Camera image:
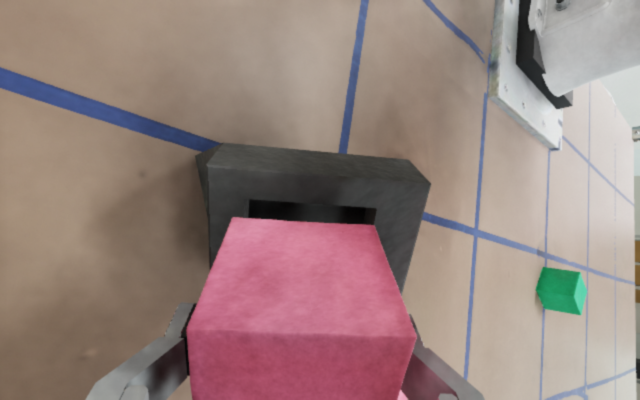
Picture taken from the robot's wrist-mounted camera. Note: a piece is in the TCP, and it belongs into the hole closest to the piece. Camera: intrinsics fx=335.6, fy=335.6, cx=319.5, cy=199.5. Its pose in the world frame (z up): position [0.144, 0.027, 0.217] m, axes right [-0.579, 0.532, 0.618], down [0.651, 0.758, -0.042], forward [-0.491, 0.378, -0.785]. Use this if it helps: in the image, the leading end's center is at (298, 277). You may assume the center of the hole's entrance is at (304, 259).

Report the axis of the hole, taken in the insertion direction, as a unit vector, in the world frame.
[-0.69, 0.00, -0.72]
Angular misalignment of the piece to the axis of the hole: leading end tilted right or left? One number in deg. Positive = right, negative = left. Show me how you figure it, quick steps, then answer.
Leading end at (298, 277)
50 mm back along its center line: (297, 382)
If it were straight, that would be at (296, 380)
The difference has a component of 1.4 px right
At about 3.27 px/mm, that's 1.4 / 3.27 = 0.4 mm
Its rear end leans asin(0.4 / 50) = 0° that way
So: 0
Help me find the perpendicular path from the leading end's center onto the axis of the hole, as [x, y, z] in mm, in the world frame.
[-0.2, 4.8, 0.2]
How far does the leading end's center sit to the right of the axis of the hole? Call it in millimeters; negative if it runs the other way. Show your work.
Leading end at (298, 277), hole at (304, 259)
Gap along the axis ≈ 19.2 mm
Pushed straight in, it lands at (298, 253)
Its miss has a component of 5.9 px left
Scale that way ≈ 2.02 px/mm
Offset = 5.9 / 2.02 = 2.9 mm
So: -2.9
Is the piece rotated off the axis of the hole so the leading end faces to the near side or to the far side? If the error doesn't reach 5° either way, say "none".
none
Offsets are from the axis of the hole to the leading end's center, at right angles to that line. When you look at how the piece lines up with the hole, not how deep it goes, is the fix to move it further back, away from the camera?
Yes
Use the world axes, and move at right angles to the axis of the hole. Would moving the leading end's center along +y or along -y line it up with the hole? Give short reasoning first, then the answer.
Move right ≈ 2.9 mm, along [-0.60, 0.55, 0.57]
Move to the far side ≈ 3.8 mm, along [0.40, 0.83, -0.38]
y: 2.9 × 0.55 + 3.8 × 0.83 = 4.7 mm
So: +y
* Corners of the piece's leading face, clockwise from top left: (229, 215), (374, 224), (353, 329), (231, 325)
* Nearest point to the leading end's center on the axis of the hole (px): (304, 284)
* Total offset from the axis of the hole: 4.8 mm
